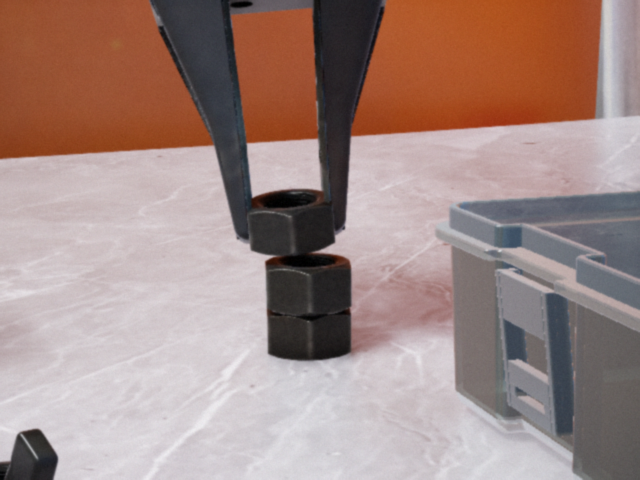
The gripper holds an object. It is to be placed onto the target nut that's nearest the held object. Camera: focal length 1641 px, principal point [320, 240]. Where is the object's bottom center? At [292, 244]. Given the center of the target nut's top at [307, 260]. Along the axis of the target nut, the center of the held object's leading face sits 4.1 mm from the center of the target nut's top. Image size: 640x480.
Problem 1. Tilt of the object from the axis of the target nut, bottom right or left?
right
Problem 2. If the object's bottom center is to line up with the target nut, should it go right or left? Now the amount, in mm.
right, 4.2 mm
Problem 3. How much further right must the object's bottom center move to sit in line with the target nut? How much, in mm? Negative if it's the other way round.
4.2
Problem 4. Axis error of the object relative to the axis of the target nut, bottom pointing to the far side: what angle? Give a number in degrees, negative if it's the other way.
6
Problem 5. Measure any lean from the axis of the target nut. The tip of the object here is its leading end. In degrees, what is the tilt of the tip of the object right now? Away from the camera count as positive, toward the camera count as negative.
+6°
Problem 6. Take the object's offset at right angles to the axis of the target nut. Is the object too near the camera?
No
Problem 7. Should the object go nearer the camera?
Yes
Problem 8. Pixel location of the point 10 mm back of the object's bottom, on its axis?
[289, 209]
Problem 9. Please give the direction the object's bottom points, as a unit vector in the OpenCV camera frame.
[0.08, 0.96, 0.28]
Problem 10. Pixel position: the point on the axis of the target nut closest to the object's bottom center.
[307, 246]
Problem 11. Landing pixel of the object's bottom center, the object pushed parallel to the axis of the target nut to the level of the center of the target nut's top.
[292, 258]
